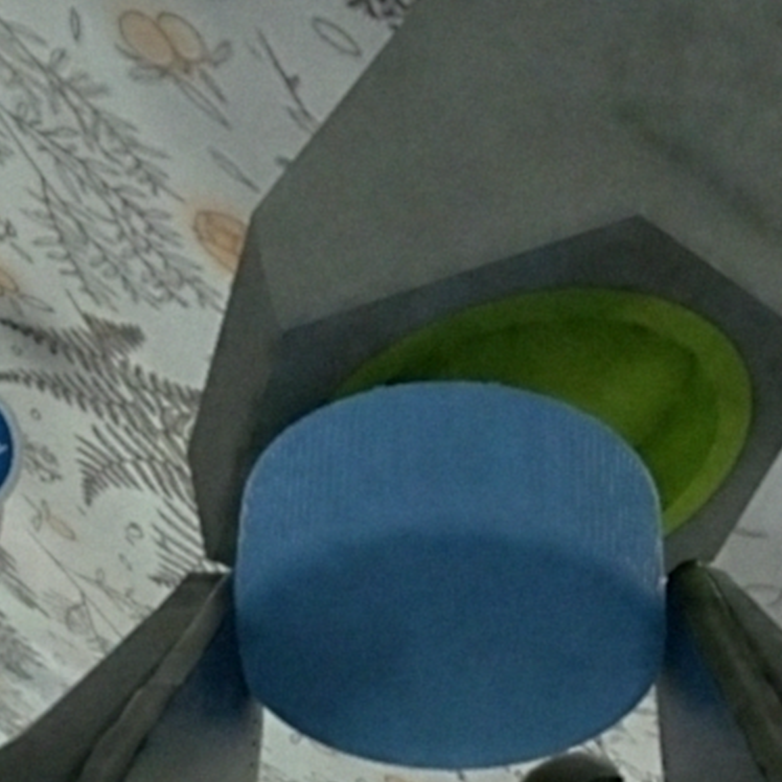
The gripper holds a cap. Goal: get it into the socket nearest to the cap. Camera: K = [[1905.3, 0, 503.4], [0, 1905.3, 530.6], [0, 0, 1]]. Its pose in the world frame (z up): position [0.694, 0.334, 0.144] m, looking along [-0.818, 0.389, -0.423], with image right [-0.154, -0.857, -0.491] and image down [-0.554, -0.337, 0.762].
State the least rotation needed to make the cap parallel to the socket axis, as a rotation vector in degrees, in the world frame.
[13, -2, -2]
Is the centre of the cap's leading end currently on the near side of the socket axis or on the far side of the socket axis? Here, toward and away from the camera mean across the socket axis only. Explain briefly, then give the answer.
Leading end at [451, 518], socket at [524, 460]
Gap along the axis ≈ 11.5 mm
Pushed straight in, it lands at [420, 409]
Its miss has a component of 78.2 px to the near side
Scale that way ≈ 7.45 px/mm
Offset = 78.2 / 7.45 = 10.5 mm
Answer: near side
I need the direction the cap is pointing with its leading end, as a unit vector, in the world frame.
[-0.07, 0.51, -0.86]
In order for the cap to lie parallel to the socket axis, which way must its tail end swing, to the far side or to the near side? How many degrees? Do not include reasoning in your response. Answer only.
far side, 3°
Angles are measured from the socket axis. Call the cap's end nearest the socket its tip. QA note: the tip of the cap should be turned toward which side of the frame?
Left
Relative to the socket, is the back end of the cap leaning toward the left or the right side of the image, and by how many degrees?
Toward the left side, 13 degrees
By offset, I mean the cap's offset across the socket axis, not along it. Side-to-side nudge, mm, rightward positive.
7.1 mm
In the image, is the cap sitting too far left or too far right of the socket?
Left
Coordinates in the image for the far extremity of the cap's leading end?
[488, 635]
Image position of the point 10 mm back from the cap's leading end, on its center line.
[450, 622]
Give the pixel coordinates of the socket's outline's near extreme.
[488, 328]
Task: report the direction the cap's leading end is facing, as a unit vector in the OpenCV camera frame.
[0.00, -0.79, 0.62]
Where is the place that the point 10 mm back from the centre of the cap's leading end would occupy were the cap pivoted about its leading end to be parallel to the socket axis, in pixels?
[480, 621]
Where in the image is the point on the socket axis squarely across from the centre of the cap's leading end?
[557, 565]
